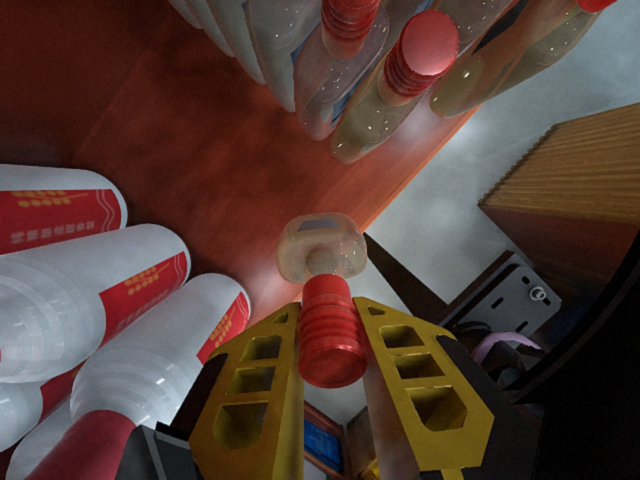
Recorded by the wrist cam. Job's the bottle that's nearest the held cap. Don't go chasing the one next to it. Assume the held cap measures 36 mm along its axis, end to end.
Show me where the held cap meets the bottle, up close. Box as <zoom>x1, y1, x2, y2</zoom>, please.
<zoom>230, 250, 430, 450</zoom>
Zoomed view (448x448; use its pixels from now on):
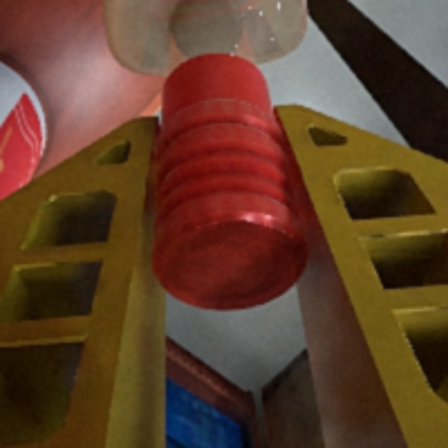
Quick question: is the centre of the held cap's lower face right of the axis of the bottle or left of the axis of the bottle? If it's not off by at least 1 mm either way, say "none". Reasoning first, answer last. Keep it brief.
Leading end at (215, 93), bottle at (212, 72)
Gap along the axis ≈ 6.3 mm
Pushed straight on, it lands at (213, 81)
Its miss has a component of 0.4 px right
Scale that way ≈ 4.84 px/mm
Offset = 0.4 / 4.84 = 0.1 mm
Answer: none
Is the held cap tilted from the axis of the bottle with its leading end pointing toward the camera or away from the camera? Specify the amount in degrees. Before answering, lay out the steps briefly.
If it were straight, the held cap would be seen about 24° from end-on
It's seen about 42° from end-on
Its rear end leans 42 - 24 = 18° away from the camera, so its leading end points toward the camera
Answer: Toward, 18°
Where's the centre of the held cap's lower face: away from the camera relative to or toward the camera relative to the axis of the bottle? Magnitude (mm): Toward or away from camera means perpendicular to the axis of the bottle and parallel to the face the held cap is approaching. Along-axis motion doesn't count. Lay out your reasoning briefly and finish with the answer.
Leading end at (215, 93), bottle at (212, 72)
Gap along the axis ≈ 6.3 mm
Pushed straight on, it lands at (213, 81)
Its miss has a component of 8.6 px away from the camera
Scale that way ≈ 4.56 px/mm
Offset = 8.6 / 4.56 = 1.9 mm
Answer: Away, 1.9 mm
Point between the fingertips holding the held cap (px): (217, 127)
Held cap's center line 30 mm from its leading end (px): (227, 228)
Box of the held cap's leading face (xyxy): [162, 50, 267, 132]
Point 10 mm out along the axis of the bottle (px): (214, 92)
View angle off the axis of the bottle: 22°
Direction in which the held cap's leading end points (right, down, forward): [-0.04, -0.50, 0.87]
